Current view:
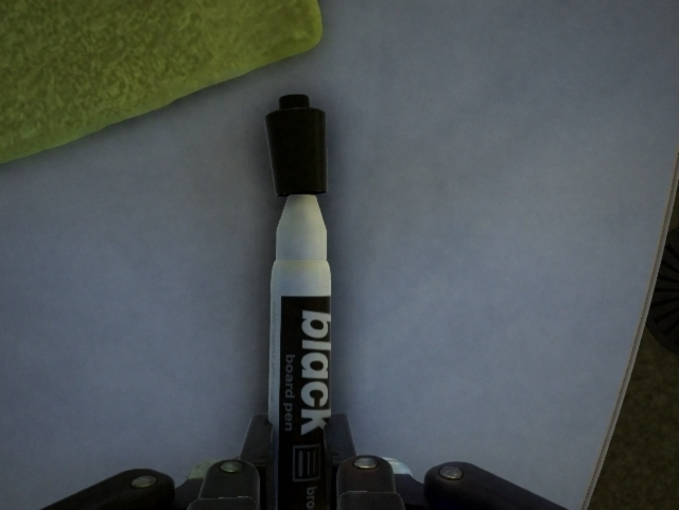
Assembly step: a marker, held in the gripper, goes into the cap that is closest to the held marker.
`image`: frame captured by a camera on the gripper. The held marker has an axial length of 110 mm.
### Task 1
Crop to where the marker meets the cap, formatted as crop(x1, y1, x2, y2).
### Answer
crop(190, 150, 420, 380)
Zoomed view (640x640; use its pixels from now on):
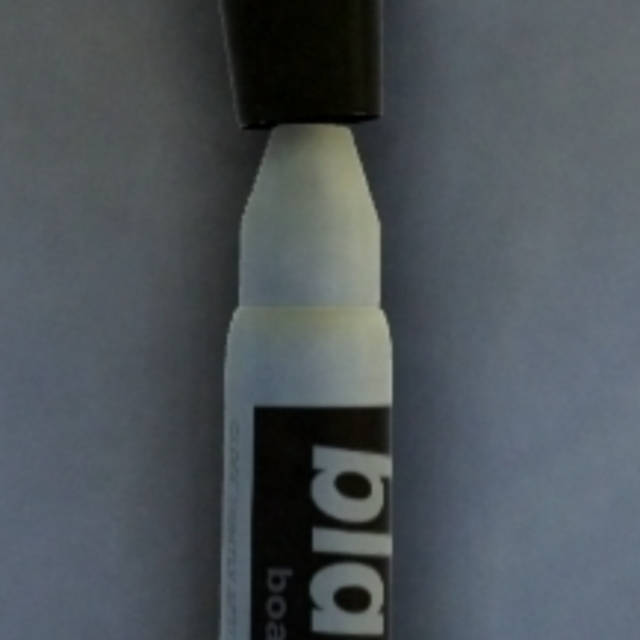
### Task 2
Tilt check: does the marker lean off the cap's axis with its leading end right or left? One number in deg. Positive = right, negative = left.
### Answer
+5
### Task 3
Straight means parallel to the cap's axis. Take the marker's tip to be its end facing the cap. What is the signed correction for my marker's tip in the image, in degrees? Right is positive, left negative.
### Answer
-5°
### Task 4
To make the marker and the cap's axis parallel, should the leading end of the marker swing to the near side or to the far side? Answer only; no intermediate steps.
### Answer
Near side
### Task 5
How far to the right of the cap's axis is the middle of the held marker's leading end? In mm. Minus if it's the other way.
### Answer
0.0
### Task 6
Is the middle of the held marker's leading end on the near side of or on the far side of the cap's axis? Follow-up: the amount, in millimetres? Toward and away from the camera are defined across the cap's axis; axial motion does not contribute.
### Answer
Hard to tell from this view: probably between 15.0 mm to the near side and 1.0 mm to the far side. A closer look or another angle would help.
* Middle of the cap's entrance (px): [310, 120]
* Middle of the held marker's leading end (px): [311, 129]
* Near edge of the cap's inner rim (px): [310, 114]
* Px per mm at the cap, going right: 9.5
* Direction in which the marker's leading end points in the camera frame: [0.01, -1.00, 0.04]
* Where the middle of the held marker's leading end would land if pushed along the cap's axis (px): [310, 118]
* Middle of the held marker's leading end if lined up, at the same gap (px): [311, 130]
